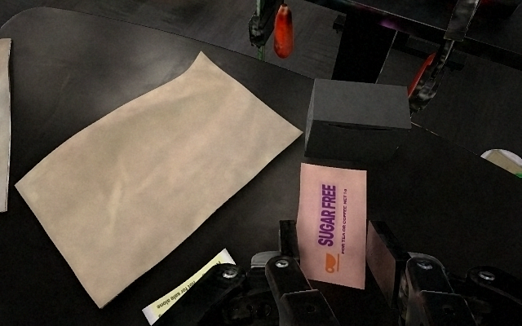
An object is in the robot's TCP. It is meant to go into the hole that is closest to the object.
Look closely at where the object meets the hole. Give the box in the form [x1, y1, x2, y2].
[220, 56, 490, 326]
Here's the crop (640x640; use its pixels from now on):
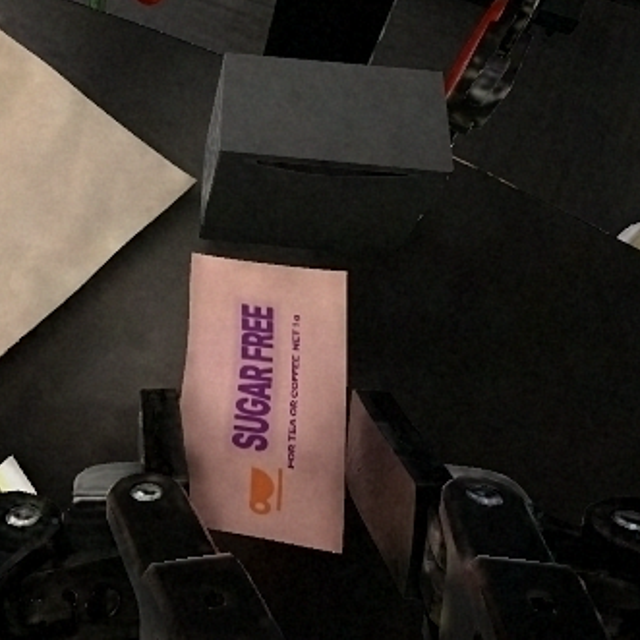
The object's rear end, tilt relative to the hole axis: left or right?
Left
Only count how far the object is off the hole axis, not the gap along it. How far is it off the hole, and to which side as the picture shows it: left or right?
14 mm to the left
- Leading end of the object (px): [268, 262]
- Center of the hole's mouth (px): [330, 171]
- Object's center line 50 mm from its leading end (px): [258, 481]
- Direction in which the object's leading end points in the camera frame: [0.13, -0.88, 0.45]
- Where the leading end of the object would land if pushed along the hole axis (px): [269, 166]
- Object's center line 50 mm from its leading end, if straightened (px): [265, 480]
